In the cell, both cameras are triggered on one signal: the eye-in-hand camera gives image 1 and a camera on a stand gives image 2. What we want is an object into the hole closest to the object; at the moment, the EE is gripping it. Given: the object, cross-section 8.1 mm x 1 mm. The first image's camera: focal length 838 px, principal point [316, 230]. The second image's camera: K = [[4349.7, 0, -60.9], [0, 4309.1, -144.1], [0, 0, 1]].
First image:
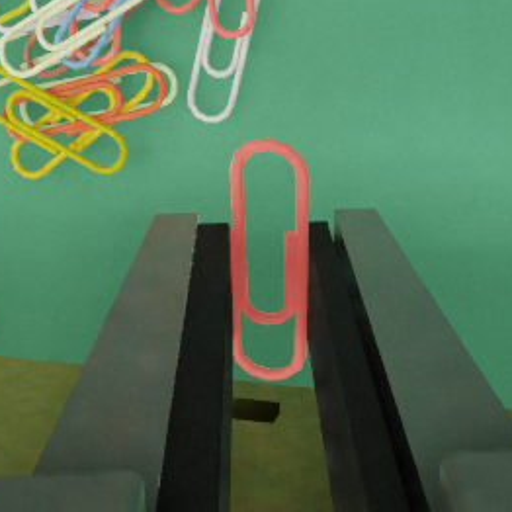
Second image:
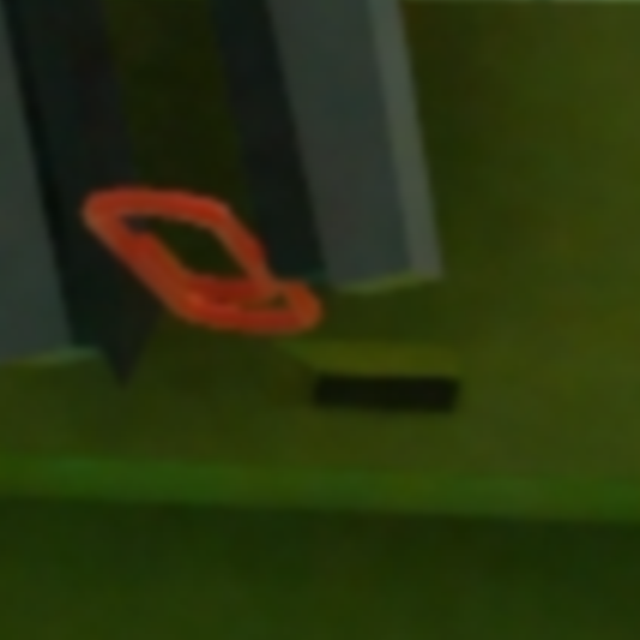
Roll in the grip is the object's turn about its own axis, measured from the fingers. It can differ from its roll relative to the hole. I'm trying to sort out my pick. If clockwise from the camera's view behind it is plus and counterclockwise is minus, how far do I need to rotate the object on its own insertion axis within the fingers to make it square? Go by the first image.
-15°
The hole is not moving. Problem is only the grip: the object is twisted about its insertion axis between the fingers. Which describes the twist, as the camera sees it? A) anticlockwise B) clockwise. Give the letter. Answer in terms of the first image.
B
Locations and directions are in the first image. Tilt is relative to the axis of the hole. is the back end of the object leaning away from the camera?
no
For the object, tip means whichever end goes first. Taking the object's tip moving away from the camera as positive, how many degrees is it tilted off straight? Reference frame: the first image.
5°
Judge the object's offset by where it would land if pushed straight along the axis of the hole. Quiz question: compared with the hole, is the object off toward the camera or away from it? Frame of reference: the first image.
Toward it
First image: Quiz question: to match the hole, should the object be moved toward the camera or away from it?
Away from it
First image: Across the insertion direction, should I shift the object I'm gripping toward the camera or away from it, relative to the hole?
I should shift it away from the camera.
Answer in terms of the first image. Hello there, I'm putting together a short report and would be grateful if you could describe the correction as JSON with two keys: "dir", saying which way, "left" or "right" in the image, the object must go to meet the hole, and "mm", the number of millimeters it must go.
{"dir": "left", "mm": 4.0}
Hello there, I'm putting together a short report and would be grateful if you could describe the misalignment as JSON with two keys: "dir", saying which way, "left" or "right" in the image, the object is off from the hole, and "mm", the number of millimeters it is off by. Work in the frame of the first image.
{"dir": "right", "mm": 4.0}
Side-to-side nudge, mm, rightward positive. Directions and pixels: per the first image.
-4.0 mm
